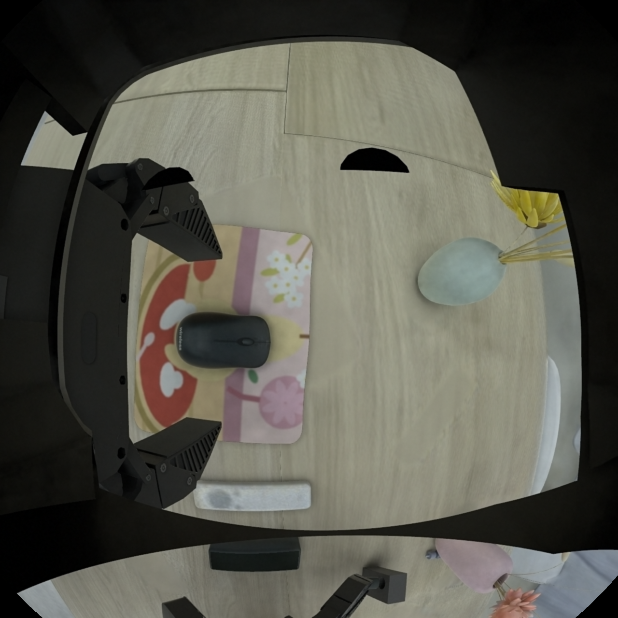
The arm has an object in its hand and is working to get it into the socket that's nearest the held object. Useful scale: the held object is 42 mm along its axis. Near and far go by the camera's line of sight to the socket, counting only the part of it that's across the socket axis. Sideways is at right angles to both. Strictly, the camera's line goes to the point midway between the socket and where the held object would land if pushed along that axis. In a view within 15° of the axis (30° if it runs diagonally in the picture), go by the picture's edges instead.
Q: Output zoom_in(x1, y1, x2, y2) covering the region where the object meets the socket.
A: zoom_in(330, 518, 430, 618)
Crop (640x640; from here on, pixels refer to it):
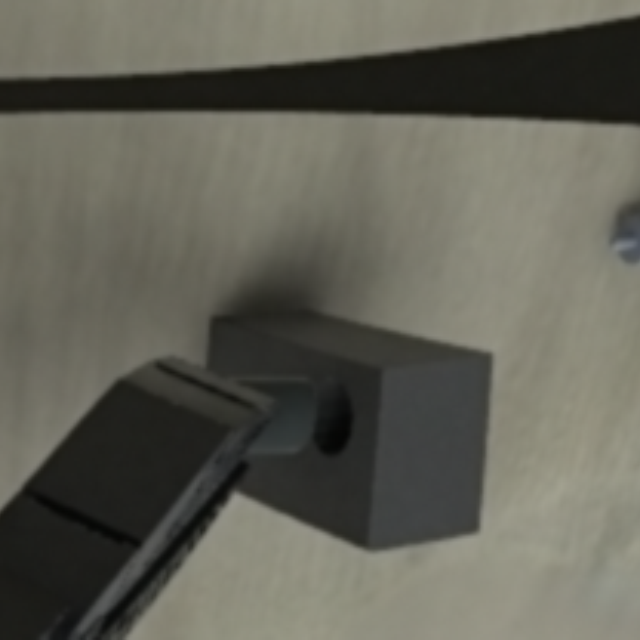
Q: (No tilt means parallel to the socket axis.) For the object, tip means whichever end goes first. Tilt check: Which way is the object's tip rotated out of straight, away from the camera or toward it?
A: The tip is rotated 9° toward the camera.
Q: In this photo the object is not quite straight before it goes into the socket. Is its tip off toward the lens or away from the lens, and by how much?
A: Toward the lens, 9°
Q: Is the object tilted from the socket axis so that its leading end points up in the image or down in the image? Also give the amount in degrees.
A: down, 9°
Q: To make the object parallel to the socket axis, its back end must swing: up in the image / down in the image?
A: down
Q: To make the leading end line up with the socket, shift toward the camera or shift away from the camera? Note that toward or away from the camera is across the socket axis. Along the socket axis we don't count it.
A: away
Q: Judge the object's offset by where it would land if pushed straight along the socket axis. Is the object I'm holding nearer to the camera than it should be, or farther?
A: It's nearer than it should be.
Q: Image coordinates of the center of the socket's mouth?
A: [330, 417]
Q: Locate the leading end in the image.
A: [304, 415]
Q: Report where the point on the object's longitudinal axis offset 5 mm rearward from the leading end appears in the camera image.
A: [282, 414]
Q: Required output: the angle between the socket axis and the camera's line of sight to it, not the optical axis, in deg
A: 61°
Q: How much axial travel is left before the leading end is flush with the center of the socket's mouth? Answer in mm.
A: 7 mm
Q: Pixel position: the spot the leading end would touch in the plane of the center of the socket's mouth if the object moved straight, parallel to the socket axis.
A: [335, 411]
